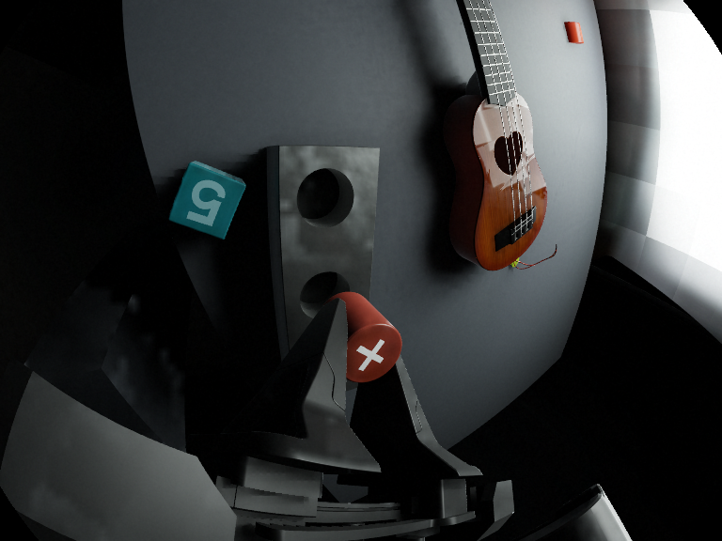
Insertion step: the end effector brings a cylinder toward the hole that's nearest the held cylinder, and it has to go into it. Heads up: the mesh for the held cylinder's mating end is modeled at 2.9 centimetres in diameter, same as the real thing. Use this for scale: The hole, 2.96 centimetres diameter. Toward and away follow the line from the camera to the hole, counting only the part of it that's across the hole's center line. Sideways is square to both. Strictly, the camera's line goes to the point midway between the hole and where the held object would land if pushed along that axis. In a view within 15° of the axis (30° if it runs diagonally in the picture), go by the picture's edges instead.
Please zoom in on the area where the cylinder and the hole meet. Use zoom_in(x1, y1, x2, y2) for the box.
zoom_in(230, 200, 400, 370)
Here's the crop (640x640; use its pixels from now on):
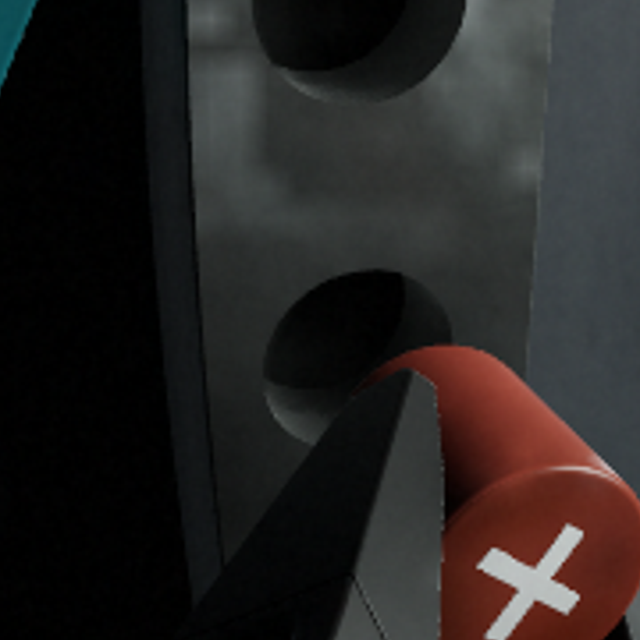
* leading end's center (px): (429, 445)
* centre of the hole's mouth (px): (360, 363)
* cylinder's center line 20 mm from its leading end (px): (494, 525)
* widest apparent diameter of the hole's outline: 200 px
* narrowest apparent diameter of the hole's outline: 167 px
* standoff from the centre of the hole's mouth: 23.9 mm
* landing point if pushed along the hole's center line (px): (364, 361)
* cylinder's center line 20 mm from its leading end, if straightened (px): (498, 534)
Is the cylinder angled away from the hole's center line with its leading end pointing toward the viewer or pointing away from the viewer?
away
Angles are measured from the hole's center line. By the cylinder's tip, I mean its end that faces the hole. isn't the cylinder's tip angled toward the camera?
no
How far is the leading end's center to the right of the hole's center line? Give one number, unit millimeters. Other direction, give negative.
0.7
